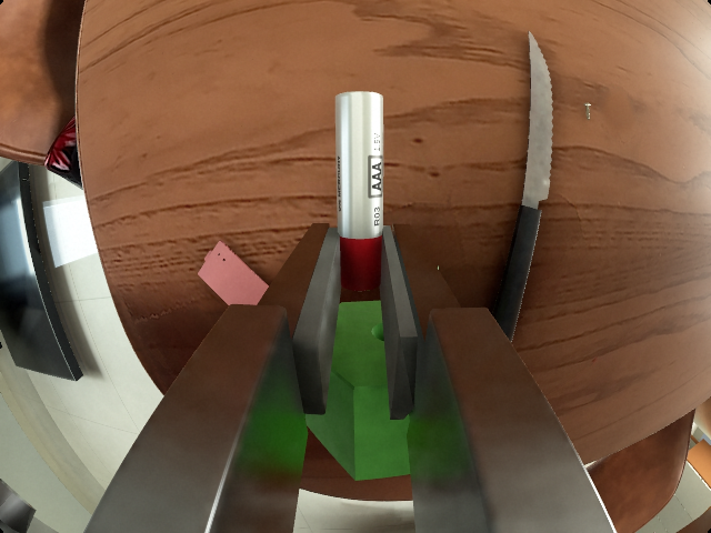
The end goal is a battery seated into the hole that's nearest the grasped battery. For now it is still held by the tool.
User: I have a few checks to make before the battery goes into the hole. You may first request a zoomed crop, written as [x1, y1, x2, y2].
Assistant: [220, 70, 550, 400]
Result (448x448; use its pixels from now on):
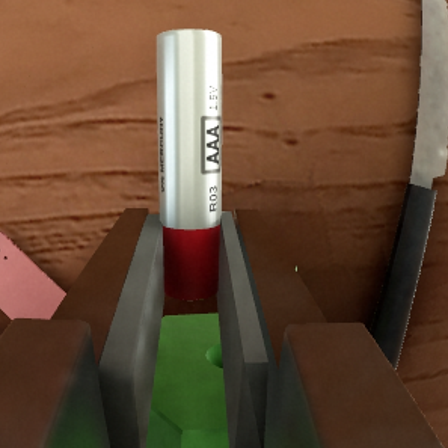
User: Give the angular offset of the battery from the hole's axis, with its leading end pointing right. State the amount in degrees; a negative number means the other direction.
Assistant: -0.5
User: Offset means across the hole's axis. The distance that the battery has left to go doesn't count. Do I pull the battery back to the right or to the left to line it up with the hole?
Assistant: right
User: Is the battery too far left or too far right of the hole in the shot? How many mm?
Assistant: Left, 9.2 mm
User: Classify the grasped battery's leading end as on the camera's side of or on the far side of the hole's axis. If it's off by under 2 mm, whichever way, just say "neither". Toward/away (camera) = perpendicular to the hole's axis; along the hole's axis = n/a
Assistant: Camera's side
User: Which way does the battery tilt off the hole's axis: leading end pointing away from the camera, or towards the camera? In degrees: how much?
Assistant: Away, 4.7°
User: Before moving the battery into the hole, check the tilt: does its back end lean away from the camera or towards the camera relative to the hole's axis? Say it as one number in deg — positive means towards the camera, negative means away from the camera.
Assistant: 4.7
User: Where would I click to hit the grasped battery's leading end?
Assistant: (190, 294)
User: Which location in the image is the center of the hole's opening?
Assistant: (237, 355)
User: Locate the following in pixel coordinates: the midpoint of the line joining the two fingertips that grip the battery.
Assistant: (190, 250)
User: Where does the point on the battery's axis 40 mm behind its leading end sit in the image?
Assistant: (189, 60)
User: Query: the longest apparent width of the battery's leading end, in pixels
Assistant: 57 px
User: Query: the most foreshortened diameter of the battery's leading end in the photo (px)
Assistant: 23 px
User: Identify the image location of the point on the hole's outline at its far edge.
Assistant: (236, 341)
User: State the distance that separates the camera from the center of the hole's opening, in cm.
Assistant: 8.7 cm
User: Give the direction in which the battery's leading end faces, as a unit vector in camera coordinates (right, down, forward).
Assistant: [0.01, 0.94, 0.35]
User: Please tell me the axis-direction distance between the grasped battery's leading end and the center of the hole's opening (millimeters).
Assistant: 15.9 mm
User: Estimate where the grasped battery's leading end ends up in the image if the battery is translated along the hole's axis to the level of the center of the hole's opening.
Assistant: (190, 372)
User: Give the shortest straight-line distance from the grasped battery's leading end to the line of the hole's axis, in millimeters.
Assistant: 11.9 mm
